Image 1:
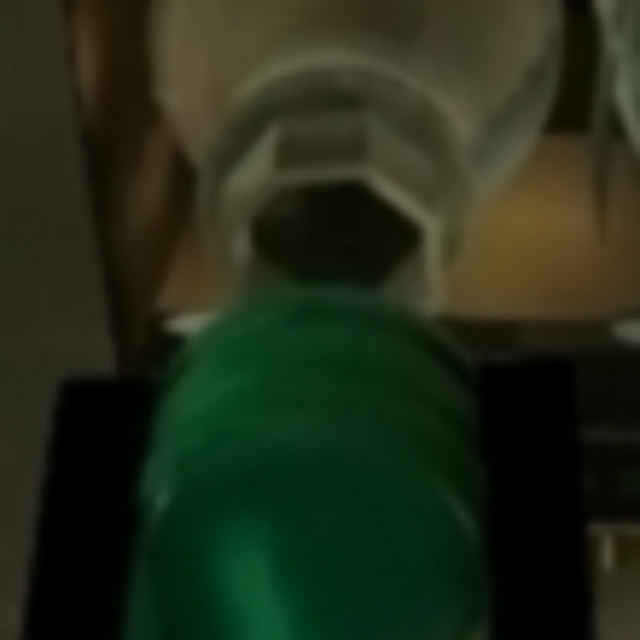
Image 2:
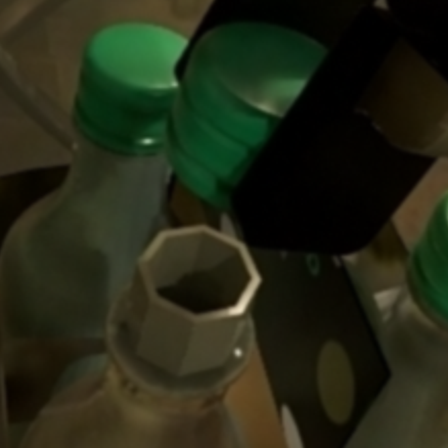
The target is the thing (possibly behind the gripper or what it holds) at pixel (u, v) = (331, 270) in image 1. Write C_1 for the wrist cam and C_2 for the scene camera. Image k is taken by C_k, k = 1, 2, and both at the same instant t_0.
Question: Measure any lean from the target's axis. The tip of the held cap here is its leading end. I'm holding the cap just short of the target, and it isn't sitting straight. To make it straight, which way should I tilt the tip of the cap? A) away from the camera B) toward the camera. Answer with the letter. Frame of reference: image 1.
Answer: A

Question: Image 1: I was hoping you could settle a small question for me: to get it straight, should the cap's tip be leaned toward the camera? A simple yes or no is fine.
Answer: No

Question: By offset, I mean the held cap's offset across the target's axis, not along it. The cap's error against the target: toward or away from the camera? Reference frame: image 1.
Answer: Away
